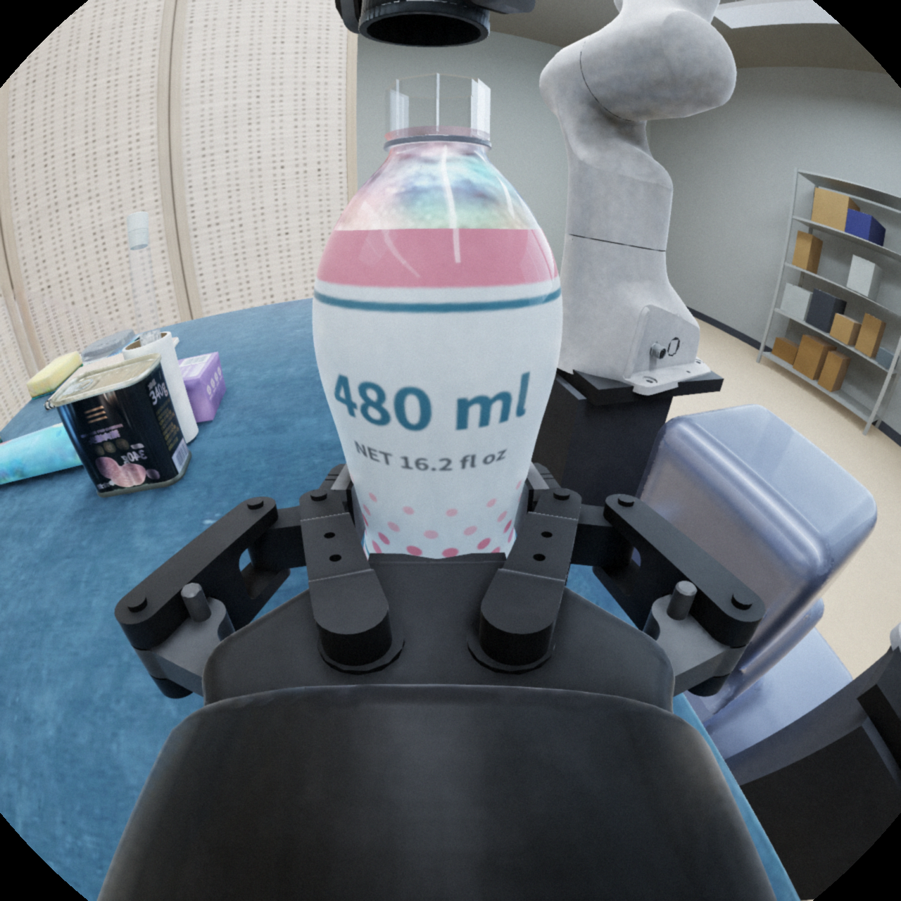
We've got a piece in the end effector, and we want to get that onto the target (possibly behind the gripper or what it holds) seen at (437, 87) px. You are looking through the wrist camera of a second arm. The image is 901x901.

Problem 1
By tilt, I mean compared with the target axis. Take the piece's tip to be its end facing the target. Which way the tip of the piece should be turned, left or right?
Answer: It should be turned to the right.

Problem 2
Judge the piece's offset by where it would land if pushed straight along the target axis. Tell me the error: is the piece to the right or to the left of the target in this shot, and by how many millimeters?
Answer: To the left, 4 millimeters

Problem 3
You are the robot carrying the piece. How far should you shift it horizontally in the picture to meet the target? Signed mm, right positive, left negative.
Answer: +4 mm

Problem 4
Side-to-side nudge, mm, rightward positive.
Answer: 4 mm

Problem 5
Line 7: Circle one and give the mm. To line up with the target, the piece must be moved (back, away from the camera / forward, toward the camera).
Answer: Back, away from the camera, 4 mm

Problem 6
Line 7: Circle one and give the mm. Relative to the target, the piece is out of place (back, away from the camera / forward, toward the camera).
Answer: Forward, toward the camera, 4 mm

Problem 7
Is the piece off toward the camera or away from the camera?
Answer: toward the camera

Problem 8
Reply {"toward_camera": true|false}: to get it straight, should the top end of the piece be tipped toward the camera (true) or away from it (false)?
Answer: {"toward_camera": false}

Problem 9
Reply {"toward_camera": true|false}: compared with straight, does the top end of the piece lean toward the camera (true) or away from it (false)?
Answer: {"toward_camera": true}
